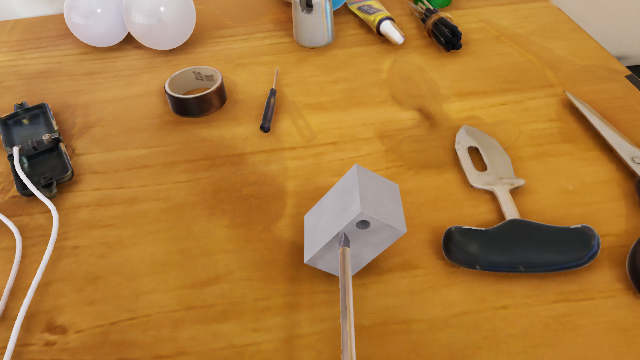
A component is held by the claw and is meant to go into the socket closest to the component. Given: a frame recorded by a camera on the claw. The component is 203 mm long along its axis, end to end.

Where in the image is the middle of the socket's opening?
(363, 224)

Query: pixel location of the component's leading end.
(343, 232)

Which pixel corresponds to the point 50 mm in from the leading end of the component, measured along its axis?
(347, 337)

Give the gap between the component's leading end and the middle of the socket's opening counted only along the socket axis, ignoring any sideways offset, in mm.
2 mm

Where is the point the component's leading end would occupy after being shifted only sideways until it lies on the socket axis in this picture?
(363, 229)

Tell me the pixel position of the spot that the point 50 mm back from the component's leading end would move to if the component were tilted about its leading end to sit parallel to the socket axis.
(350, 337)

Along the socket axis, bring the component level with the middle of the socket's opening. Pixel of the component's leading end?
(343, 228)

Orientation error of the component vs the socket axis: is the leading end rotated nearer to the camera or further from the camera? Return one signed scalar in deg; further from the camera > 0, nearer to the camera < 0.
0

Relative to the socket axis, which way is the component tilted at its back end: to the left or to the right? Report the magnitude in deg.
Left, 1°

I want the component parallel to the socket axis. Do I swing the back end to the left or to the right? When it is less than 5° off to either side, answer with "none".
none

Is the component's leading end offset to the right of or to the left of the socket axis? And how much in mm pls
Left, 9 mm

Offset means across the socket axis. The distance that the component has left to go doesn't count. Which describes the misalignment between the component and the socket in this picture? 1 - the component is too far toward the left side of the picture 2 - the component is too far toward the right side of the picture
1

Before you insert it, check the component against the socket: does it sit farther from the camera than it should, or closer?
Farther

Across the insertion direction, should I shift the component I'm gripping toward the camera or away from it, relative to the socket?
I should shift it toward the camera.

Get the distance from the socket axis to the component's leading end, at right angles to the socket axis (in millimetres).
9 mm
